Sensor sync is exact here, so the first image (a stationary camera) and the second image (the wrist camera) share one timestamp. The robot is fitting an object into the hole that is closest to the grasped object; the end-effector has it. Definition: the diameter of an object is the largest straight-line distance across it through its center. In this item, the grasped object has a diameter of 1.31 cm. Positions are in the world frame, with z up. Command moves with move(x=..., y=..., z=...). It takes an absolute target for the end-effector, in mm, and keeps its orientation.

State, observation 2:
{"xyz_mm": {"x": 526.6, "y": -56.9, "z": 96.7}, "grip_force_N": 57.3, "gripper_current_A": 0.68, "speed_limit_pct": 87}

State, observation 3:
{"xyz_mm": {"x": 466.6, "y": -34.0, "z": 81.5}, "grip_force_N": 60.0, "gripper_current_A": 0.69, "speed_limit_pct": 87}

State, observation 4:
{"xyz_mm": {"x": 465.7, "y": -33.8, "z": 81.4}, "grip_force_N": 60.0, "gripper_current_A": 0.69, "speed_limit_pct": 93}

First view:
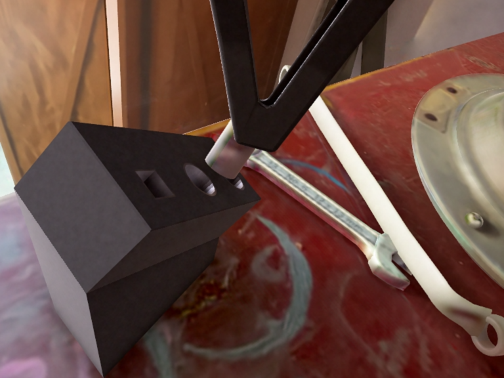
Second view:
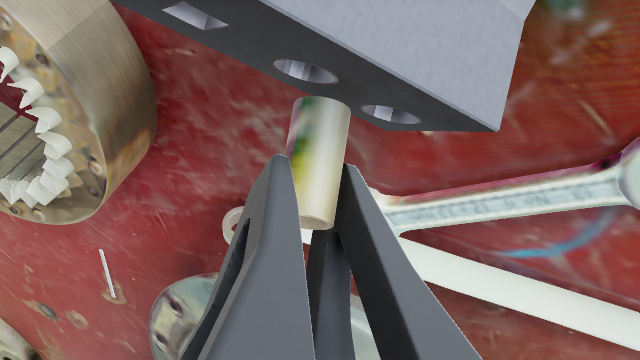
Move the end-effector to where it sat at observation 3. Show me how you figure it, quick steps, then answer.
Now at {"x": 465.7, "y": -33.8, "z": 81.4}
Move by {"x": 0.9, "y": -0.2, "z": 0.1}
x: 465.7 + 0.9 = 466.6
y: -33.8 - 0.2 = -34.0
z: 81.4 + 0.1 = 81.5
Answer: move(x=466.6, y=-34.0, z=81.5)
